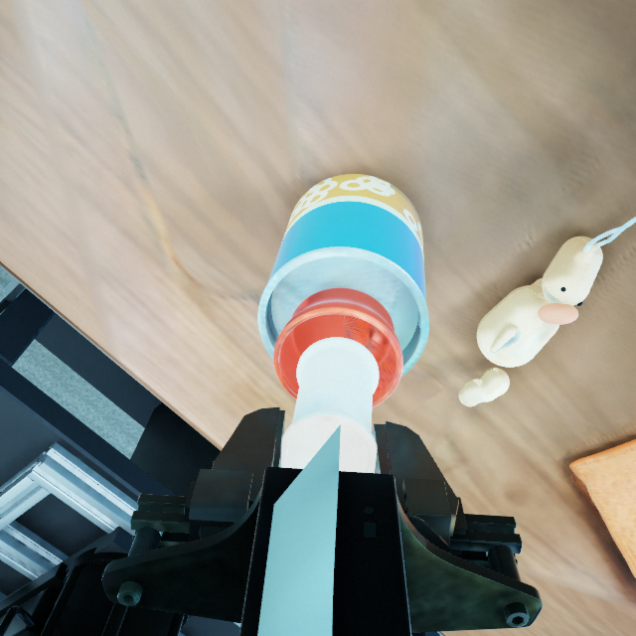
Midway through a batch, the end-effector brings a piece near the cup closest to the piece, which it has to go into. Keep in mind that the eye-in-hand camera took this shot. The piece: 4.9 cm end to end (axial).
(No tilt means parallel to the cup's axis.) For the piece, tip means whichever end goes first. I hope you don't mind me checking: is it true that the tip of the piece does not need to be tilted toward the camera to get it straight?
No
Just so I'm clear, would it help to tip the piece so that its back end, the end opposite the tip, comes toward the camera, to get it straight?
No
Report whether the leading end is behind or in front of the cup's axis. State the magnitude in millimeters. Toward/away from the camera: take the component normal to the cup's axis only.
0 mm
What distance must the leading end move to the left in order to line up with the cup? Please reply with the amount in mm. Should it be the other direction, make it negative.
0
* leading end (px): (337, 372)
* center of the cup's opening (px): (337, 365)
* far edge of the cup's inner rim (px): (331, 410)
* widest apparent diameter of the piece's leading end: 82 px
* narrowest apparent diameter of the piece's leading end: 70 px
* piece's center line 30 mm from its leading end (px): (332, 420)
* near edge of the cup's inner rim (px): (344, 315)
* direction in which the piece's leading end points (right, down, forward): [0.08, -0.43, 0.90]
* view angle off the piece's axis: 30.5°
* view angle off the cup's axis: 36.4°
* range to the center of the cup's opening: 24.7 cm
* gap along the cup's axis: 5 mm
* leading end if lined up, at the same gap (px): (336, 373)
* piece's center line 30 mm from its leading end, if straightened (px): (330, 429)
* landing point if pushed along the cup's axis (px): (338, 364)
